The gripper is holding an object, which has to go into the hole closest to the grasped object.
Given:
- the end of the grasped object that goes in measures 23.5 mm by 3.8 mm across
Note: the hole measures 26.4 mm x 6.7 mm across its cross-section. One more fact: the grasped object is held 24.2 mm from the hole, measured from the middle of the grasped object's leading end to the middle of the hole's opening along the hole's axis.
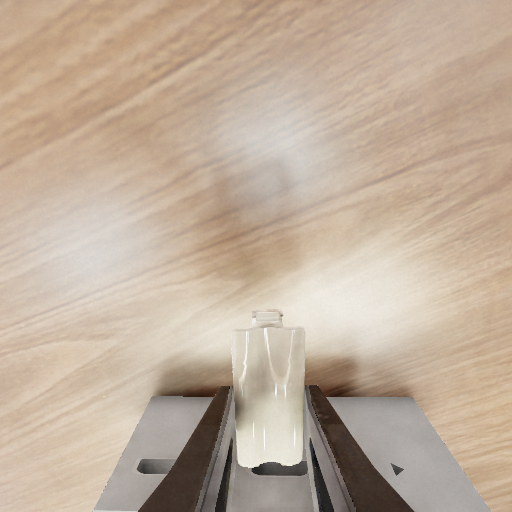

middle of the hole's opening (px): (279,467)
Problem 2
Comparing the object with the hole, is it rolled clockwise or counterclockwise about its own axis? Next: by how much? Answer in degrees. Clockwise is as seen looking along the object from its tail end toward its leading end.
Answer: counterclockwise, 3.6°
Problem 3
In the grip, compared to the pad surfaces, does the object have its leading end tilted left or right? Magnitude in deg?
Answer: 0.0°
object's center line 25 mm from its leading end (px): (269,409)
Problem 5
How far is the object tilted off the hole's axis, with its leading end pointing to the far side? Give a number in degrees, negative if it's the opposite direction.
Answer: -0.9
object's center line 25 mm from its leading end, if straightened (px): (269,410)
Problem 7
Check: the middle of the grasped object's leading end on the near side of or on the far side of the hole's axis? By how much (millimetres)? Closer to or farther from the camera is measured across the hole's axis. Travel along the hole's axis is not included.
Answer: near side, 17 mm
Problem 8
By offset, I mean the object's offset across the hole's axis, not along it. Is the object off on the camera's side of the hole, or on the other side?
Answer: the camera's side
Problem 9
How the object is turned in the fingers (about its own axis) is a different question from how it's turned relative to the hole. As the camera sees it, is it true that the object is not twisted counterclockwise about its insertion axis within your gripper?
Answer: No
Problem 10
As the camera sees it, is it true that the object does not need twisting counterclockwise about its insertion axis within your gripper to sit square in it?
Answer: Yes
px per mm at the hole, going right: 2.2
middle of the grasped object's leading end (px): (270,464)
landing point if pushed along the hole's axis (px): (270,510)
